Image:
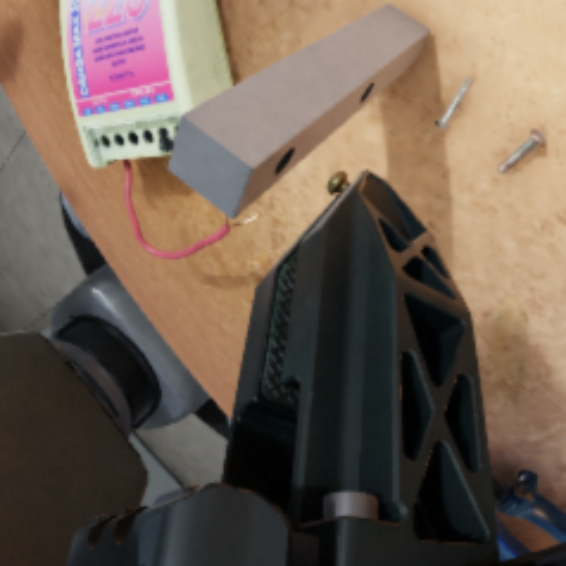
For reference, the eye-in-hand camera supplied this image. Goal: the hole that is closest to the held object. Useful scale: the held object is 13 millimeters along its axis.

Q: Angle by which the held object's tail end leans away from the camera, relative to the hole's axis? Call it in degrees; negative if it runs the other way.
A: -2

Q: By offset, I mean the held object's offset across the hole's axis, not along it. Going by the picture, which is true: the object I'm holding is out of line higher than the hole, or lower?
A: higher

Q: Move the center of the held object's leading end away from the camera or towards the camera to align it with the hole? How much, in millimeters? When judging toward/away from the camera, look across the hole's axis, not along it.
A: Hard to tell from this view: somewhere between 2.0 mm away and 12.0 mm away. A closer look or another angle would help.

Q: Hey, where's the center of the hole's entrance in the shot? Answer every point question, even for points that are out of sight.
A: (284, 161)

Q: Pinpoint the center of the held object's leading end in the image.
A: (331, 178)

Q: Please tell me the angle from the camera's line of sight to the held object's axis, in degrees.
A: 80

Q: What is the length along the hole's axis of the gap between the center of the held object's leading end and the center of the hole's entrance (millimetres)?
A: 11.7

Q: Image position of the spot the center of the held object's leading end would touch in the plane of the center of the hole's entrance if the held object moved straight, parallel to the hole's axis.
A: (287, 147)
